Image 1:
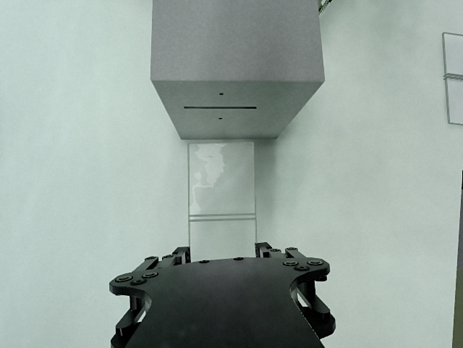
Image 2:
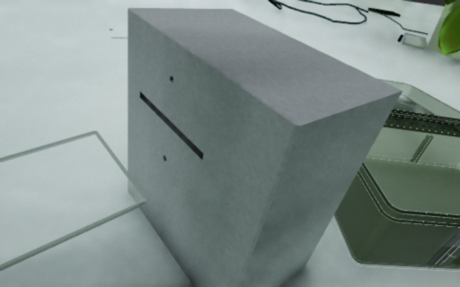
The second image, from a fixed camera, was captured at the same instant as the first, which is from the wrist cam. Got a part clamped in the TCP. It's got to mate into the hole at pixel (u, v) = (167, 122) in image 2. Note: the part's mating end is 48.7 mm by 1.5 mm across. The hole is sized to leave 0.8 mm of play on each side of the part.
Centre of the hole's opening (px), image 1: (220, 107)
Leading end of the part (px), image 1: (221, 142)
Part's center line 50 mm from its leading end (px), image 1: (222, 211)
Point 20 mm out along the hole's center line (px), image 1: (221, 135)
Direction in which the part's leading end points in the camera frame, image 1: [-0.02, -1.00, 0.07]
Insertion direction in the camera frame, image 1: [-0.03, -0.99, 0.15]
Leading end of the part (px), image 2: (119, 162)
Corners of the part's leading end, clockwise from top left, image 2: (96, 129), (149, 200), (149, 202), (96, 132)
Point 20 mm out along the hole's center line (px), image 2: (120, 133)
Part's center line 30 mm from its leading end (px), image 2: (35, 192)
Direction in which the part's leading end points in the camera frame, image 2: [0.77, -0.32, 0.55]
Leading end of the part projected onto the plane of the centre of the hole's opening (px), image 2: (165, 149)
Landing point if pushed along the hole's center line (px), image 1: (220, 115)
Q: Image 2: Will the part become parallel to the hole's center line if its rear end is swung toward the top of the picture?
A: Yes
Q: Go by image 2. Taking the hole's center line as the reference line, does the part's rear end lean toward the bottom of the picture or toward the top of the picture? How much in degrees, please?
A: Down, 4°
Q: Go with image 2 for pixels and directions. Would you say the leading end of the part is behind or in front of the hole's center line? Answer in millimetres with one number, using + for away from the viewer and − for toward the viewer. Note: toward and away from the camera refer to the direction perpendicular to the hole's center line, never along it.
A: 9.0
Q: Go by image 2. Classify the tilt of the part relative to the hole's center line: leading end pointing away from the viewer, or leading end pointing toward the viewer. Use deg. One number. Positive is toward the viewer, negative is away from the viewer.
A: 3
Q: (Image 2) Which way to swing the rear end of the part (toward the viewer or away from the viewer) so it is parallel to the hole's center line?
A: Toward
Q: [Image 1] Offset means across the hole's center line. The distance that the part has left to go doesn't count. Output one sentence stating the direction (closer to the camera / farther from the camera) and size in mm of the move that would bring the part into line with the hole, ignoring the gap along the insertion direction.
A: Move it 14.0 mm closer to the camera.
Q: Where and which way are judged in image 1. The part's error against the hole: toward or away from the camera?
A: Away
